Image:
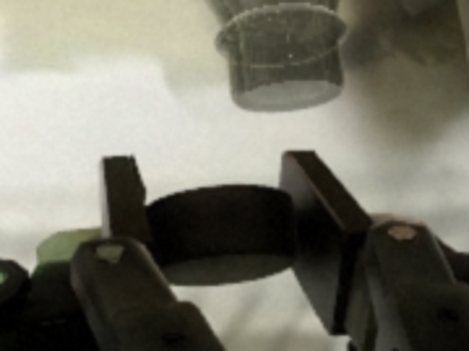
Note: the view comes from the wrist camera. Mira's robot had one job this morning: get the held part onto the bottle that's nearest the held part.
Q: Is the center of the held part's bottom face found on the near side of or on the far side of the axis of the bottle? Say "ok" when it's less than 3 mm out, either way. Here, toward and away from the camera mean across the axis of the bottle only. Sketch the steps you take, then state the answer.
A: Leading end at (216, 208), bottle at (288, 98)
Gap along the axis ≈ 23.7 mm
Pushed straight on, it lands at (208, 93)
Its miss has a component of 11.9 px to the near side
Scale that way ≈ 1.41 px/mm
Offset = 11.9 / 1.41 = 8.4 mm
Answer: Near side
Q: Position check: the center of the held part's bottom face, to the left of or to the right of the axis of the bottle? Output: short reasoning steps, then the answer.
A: Leading end at (216, 208), bottle at (288, 98)
Gap along the axis ≈ 23.7 mm
Pushed straight on, it lands at (208, 93)
Its miss has a component of 78.7 px left
Scale that way ≈ 4.8 px/mm
Offset = 78.7 / 4.8 = 16.4 mm
Answer: Left
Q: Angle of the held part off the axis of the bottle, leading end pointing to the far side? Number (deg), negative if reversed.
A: 7
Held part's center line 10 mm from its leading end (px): (221, 257)
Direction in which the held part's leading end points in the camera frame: [-0.05, -0.90, 0.43]
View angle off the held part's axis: 74°
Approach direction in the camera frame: [-0.03, -0.95, 0.31]
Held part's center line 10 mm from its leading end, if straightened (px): (219, 258)
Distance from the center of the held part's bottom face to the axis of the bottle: 18.4 mm
